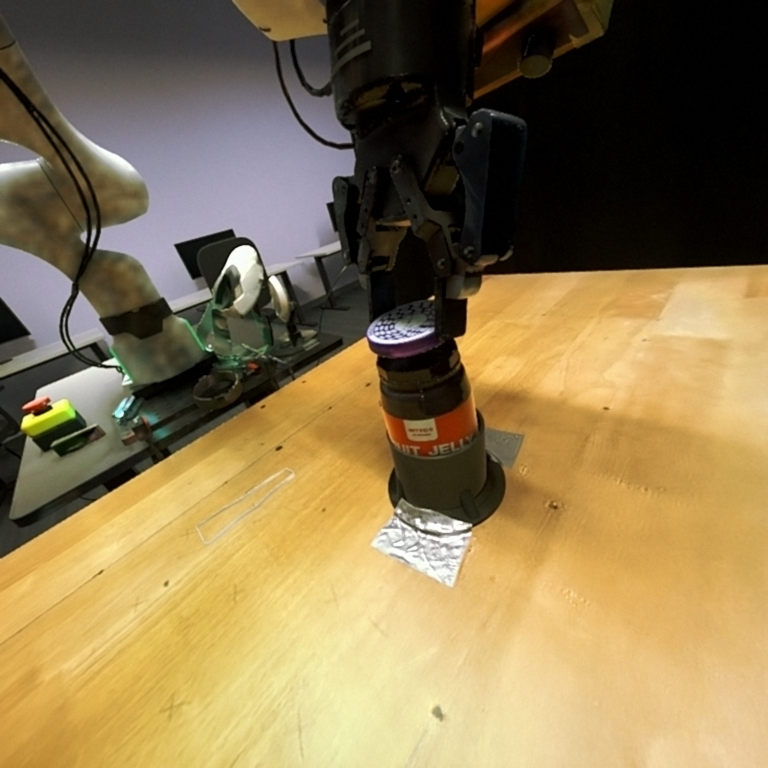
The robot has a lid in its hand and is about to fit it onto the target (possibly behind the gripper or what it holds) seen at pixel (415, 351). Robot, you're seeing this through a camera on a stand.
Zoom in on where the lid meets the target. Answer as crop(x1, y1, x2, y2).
crop(320, 230, 490, 400)
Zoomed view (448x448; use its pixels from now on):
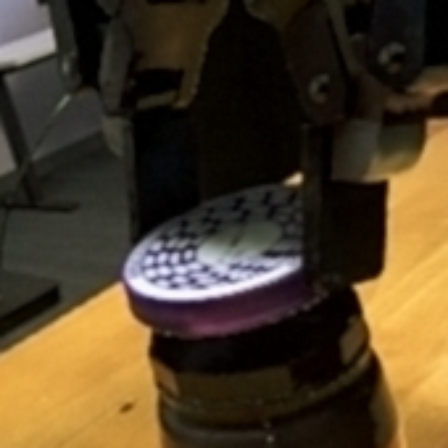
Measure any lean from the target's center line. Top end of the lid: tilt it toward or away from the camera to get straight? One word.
away
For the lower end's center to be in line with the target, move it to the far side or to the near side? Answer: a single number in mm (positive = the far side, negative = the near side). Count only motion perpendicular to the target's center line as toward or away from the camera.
-3
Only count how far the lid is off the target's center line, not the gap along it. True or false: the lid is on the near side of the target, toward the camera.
False
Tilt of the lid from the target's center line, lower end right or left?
right
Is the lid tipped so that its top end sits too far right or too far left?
left
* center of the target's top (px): [252, 321]
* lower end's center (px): [246, 267]
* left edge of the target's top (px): [146, 345]
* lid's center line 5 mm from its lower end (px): [241, 250]
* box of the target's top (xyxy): [148, 274, 363, 376]
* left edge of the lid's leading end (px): [128, 303]
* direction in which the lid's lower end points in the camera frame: [0.31, 0.79, 0.52]
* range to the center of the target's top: 23.7 cm
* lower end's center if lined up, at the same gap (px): [242, 272]
